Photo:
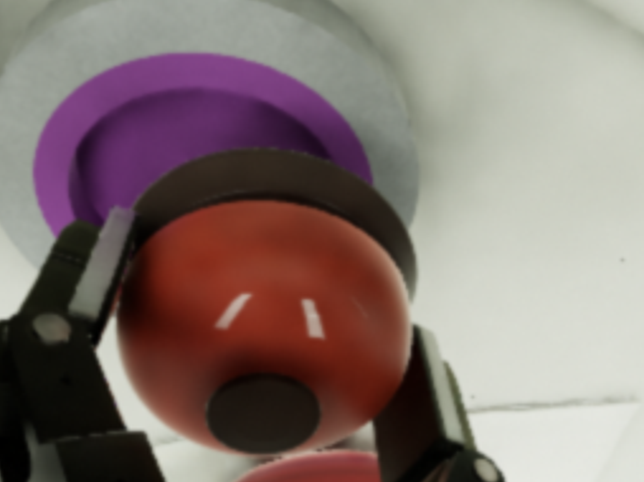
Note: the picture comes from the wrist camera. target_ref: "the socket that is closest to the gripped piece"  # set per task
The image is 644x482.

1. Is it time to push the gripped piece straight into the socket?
No. Tilt the gripped piece's rear end 4.0° to the right and 6.8° away from the viewer, pivoting on its leading end. Move the gripped piece 16 mm to the left and 4 mm away from the viewer. Then slide it straight in.
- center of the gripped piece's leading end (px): (268, 277)
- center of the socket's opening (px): (209, 210)
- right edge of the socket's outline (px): (341, 215)
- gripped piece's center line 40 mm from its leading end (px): (258, 406)
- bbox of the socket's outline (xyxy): [67, 87, 343, 297]
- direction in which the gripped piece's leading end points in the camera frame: [0.00, -0.70, 0.72]
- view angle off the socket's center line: 41.2°
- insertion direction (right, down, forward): [-0.05, -0.78, 0.62]
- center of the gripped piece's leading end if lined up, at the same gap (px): (204, 286)
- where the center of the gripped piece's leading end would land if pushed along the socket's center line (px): (266, 201)
